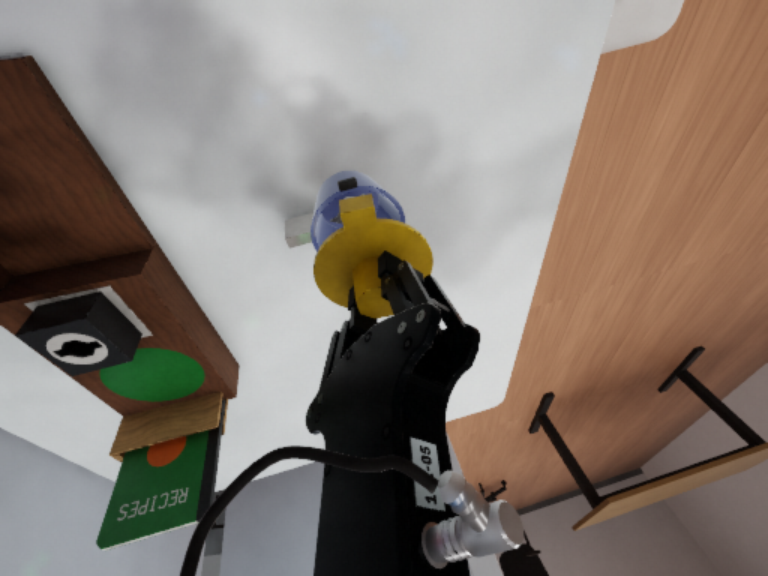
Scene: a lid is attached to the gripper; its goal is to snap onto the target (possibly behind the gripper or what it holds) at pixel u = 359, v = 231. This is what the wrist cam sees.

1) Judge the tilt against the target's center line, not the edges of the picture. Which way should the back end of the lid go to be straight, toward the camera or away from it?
Toward the camera, by 3°.
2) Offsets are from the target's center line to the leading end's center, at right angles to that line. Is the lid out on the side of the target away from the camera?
No
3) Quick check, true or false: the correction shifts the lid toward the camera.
False
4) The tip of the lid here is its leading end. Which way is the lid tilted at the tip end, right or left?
Right
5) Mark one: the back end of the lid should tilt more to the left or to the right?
right
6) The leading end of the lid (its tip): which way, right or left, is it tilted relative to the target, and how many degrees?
Right, 7°
